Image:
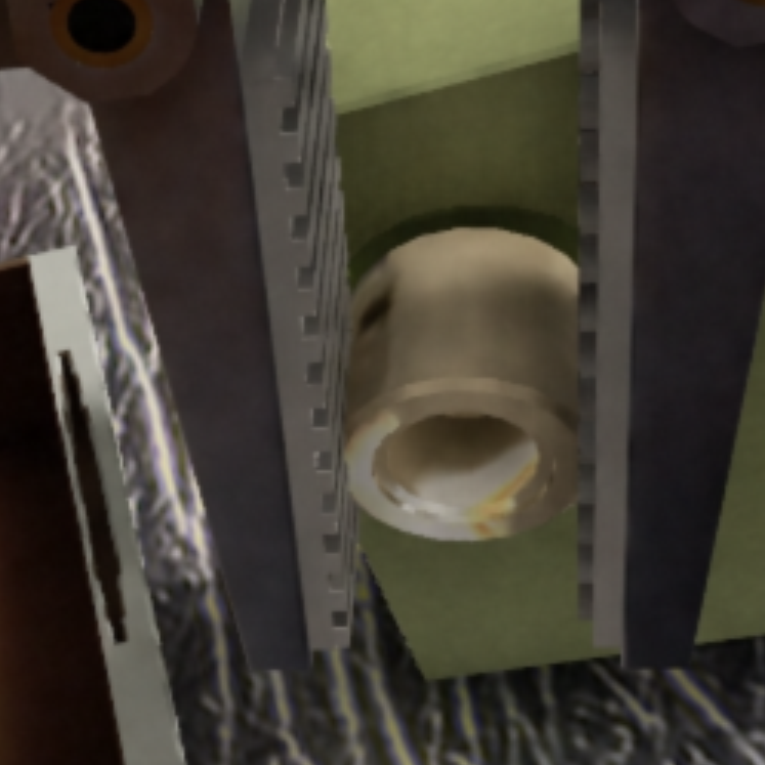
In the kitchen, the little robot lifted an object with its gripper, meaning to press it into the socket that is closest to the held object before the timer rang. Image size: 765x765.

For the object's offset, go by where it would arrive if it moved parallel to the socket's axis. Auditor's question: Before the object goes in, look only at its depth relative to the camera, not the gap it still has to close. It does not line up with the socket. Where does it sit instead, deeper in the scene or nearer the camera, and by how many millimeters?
Nearer the camera, 6 mm
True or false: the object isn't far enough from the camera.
True
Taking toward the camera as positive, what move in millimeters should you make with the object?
-6 mm
